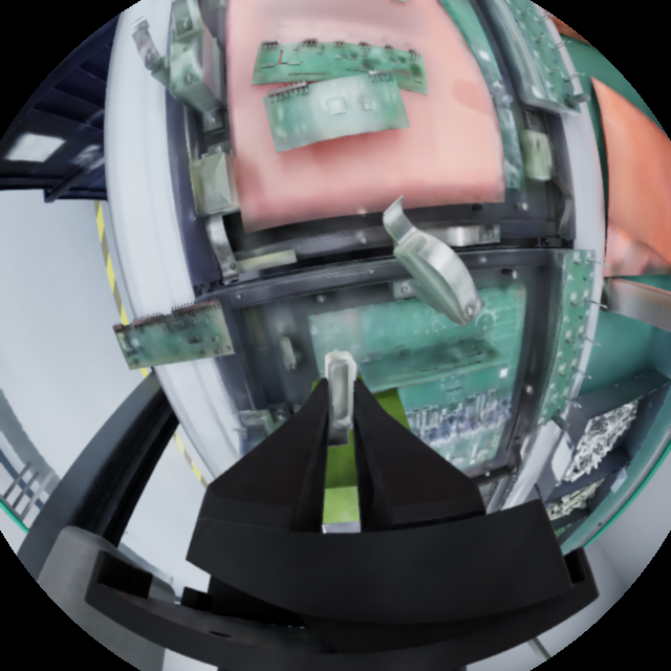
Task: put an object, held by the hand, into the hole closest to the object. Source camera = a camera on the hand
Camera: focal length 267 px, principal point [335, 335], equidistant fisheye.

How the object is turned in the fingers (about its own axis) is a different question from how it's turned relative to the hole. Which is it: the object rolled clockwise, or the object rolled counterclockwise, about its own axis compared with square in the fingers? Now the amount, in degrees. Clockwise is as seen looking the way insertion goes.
counterclockwise, 9°
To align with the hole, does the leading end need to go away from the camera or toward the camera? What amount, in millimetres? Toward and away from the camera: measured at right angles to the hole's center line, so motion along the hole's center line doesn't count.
away, 9.8 mm
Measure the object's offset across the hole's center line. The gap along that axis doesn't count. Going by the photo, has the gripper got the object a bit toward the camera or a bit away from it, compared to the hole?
A bit toward the camera, 9.8 mm.
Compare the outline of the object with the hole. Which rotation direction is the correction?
Clockwise
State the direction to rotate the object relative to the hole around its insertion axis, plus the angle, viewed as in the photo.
clockwise, 9°
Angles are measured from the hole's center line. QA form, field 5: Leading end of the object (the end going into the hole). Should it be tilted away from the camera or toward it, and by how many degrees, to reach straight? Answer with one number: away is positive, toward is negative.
3°
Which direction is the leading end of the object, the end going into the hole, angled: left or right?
left
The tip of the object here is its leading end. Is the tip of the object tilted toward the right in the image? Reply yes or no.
no
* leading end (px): [340, 425]
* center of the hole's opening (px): [336, 438]
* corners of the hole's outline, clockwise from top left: [324, 431], [347, 429], [348, 444], [324, 446]
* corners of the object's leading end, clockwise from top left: [327, 419], [349, 417], [353, 430], [330, 432]
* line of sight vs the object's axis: 52°
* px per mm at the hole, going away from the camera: 1.3
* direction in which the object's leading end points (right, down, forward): [0.01, 0.95, 0.32]
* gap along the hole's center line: 17.3 mm
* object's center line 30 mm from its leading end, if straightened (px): [329, 371]
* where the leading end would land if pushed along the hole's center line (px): [345, 449]
